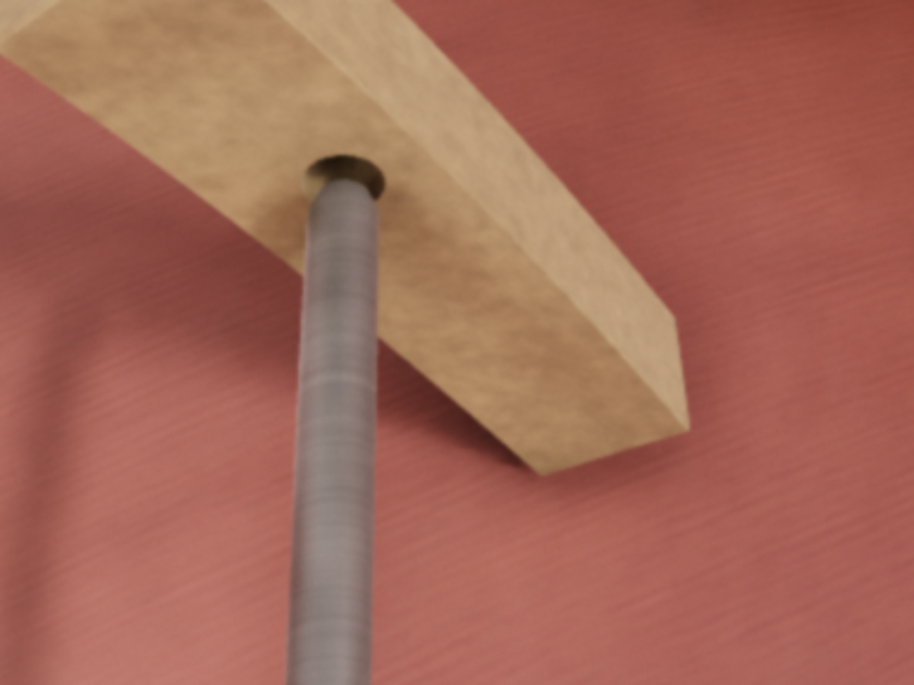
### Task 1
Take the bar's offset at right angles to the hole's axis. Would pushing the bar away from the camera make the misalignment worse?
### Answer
No
